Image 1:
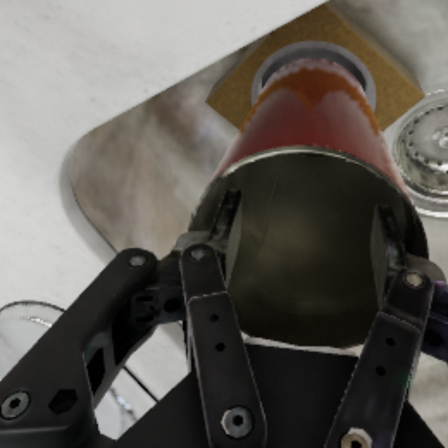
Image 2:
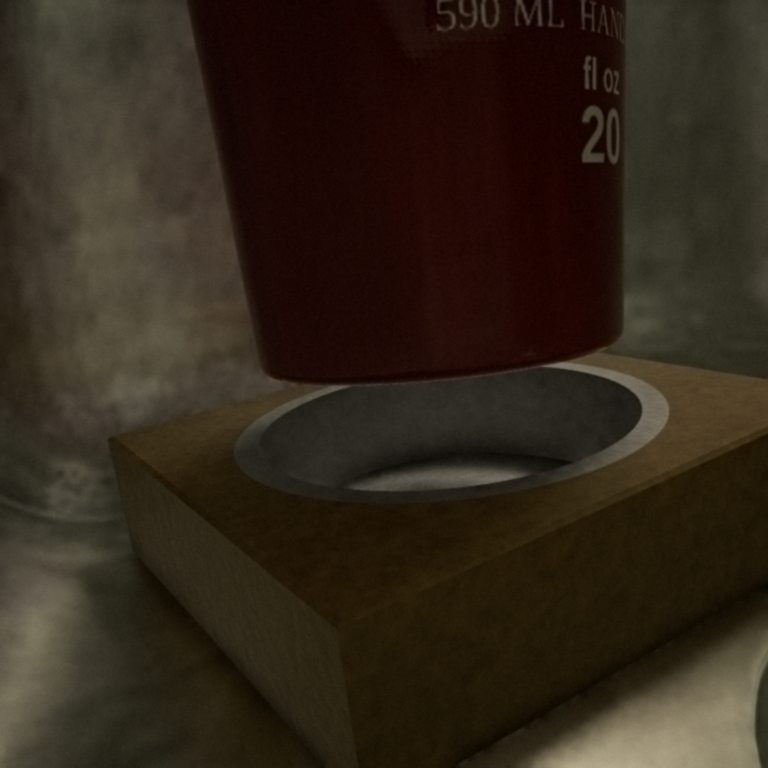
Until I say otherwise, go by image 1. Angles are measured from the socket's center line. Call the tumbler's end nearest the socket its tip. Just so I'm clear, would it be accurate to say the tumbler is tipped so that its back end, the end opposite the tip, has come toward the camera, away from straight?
Yes
